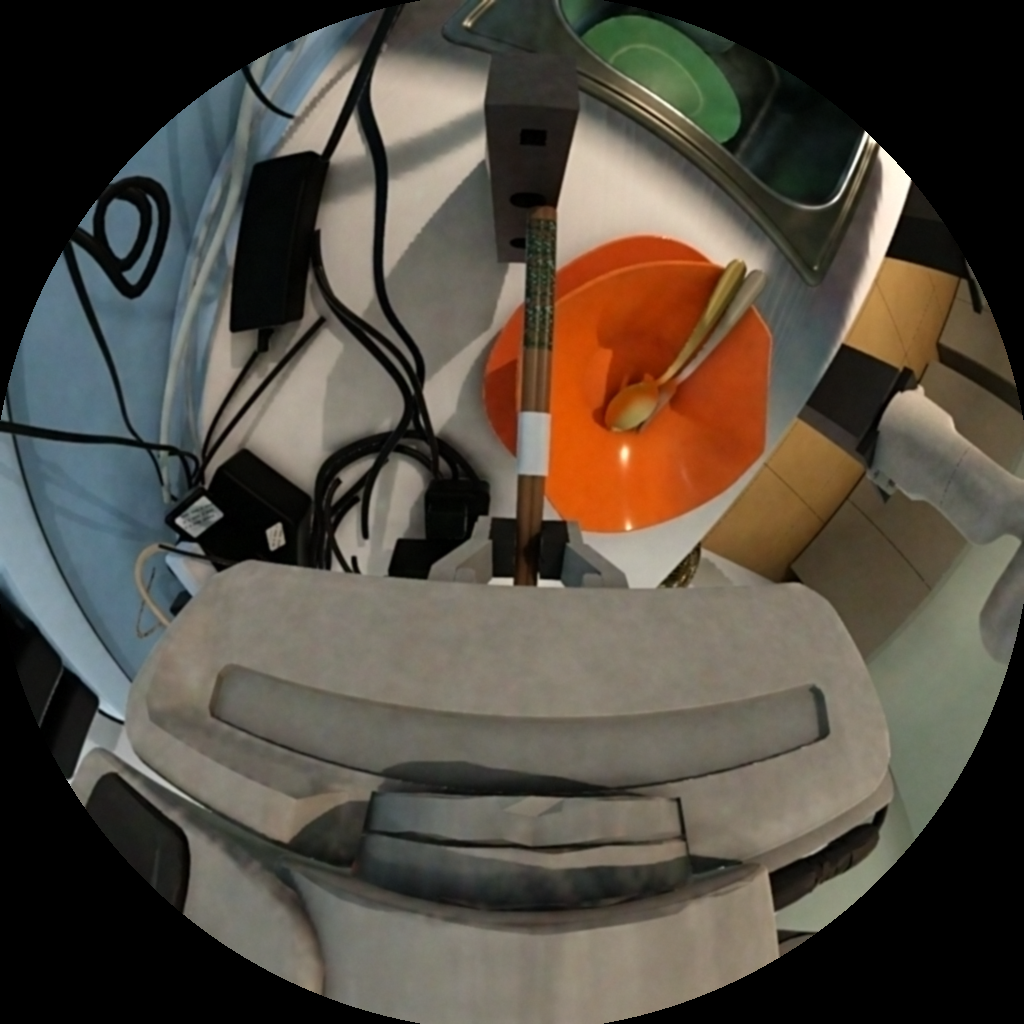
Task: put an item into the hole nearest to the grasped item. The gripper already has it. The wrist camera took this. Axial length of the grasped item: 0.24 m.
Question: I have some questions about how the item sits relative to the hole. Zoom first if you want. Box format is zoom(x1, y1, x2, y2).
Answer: zoom(470, 180, 600, 310)
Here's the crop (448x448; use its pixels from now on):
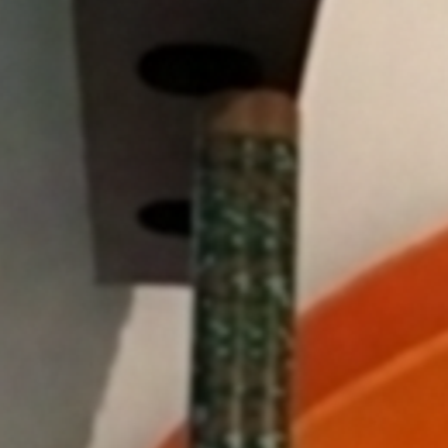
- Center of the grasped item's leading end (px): [249, 109]
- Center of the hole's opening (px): [200, 71]
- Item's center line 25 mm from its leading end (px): [245, 247]
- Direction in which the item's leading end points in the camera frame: [0.05, -0.99, -0.10]
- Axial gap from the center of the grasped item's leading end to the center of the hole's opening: 5 mm
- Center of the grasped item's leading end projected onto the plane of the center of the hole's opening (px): [250, 79]
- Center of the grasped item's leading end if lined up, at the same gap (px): [199, 100]

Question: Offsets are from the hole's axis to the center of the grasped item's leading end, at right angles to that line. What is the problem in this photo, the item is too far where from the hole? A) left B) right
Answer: B

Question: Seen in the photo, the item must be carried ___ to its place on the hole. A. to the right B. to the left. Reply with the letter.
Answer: B

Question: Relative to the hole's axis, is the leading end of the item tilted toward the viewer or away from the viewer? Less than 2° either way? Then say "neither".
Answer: Away

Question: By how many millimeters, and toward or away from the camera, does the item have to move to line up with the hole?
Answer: 2 mm toward the camera.

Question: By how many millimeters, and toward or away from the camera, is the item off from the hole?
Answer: 2 mm away from the camera.

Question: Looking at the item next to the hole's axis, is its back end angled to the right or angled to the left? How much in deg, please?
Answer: 0.4° left
